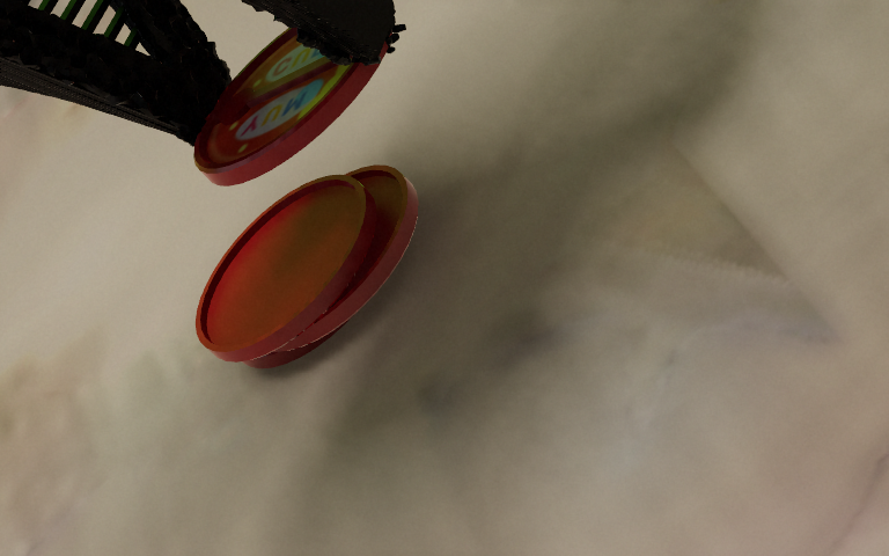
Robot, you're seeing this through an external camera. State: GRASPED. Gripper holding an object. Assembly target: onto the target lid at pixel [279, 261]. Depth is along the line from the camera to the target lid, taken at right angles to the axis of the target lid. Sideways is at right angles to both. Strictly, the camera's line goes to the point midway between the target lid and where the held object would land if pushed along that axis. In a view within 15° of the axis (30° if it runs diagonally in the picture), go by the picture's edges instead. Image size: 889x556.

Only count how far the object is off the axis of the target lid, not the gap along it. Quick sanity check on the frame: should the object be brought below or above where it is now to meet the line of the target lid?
Below
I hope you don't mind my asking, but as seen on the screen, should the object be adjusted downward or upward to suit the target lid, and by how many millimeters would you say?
Downward, 28 mm
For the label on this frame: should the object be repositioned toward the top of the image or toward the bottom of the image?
Bottom
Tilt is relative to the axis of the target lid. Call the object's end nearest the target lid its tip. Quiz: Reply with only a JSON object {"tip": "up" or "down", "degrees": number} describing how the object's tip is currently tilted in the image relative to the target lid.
{"tip": "down", "degrees": 2}
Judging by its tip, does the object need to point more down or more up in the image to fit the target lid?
up
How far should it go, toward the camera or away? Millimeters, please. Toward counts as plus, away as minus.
-20 mm
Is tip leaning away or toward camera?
toward
